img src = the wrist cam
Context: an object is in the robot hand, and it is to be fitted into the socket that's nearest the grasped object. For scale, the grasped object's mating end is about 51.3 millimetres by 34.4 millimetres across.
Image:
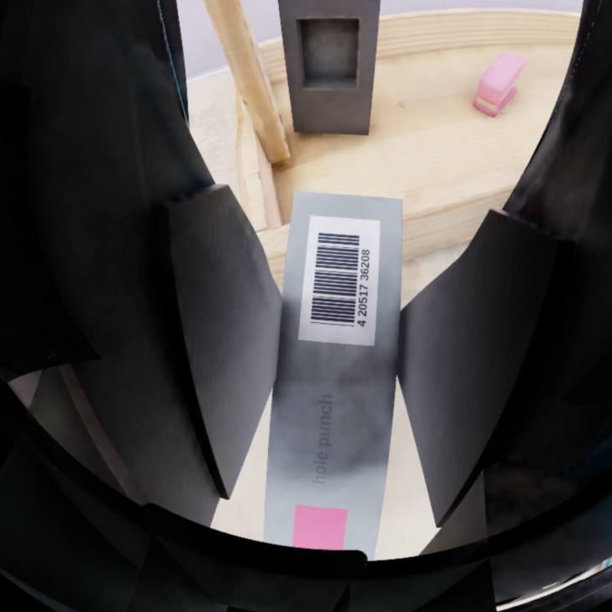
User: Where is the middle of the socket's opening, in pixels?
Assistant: (328, 55)

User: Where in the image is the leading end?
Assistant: (344, 223)

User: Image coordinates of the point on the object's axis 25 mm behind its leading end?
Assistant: (339, 288)

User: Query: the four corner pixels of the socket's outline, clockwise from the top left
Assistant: (295, 18), (359, 19), (355, 89), (301, 87)

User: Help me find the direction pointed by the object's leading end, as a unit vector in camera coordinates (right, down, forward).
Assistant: [0.09, -0.94, 0.33]

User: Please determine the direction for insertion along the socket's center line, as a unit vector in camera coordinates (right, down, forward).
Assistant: [0.09, -0.87, 0.49]

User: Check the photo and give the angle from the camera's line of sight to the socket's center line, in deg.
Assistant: 29.4

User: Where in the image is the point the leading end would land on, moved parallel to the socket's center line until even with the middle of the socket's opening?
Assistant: (355, 55)

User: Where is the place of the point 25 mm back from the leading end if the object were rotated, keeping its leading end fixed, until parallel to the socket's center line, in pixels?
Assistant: (340, 285)

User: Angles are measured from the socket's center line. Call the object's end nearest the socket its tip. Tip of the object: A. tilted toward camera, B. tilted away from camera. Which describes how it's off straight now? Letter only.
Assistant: A

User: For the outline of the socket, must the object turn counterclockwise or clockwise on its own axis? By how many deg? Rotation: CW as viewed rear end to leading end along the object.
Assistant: 1.6 degrees counterclockwise

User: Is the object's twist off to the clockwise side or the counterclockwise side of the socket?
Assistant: clockwise

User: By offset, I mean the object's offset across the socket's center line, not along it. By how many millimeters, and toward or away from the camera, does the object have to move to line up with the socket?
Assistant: 2 mm away from the camera.

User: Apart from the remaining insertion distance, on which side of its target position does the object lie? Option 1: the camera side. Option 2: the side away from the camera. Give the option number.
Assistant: 1

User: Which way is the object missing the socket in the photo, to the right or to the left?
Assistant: It's missing it to the right.
